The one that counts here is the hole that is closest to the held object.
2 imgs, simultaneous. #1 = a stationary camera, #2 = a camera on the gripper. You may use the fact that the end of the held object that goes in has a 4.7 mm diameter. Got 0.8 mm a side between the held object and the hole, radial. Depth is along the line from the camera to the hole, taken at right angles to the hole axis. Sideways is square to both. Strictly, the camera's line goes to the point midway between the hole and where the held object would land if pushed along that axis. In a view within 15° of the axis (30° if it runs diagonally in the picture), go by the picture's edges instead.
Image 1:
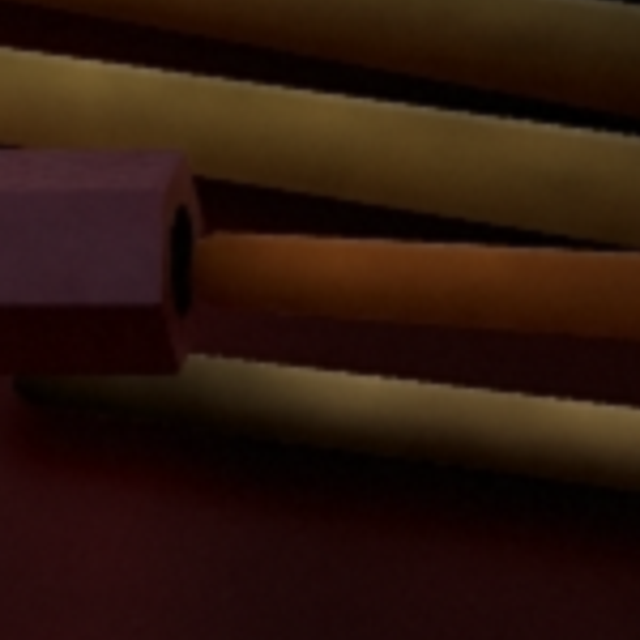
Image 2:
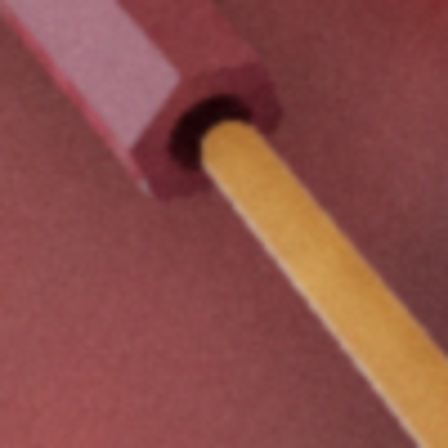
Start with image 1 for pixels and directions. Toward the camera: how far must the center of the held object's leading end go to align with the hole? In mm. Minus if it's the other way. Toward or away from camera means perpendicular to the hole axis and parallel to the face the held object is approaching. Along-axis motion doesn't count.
0
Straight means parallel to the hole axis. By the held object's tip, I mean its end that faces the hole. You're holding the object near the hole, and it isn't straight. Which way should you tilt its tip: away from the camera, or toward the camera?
toward
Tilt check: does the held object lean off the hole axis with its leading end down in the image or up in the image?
up
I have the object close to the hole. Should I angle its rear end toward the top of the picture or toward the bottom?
Top
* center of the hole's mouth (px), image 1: (182, 261)
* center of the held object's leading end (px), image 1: (195, 269)
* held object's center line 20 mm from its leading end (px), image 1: (554, 291)
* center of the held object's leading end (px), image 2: (221, 137)
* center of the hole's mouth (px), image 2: (208, 132)
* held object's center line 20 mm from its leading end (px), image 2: (383, 339)
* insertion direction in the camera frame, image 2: [-0.45, -0.55, 0.71]
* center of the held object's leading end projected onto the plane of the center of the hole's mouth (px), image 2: (216, 132)
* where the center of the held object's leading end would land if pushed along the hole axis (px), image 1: (183, 269)
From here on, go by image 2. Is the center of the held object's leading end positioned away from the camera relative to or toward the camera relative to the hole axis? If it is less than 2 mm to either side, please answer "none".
none
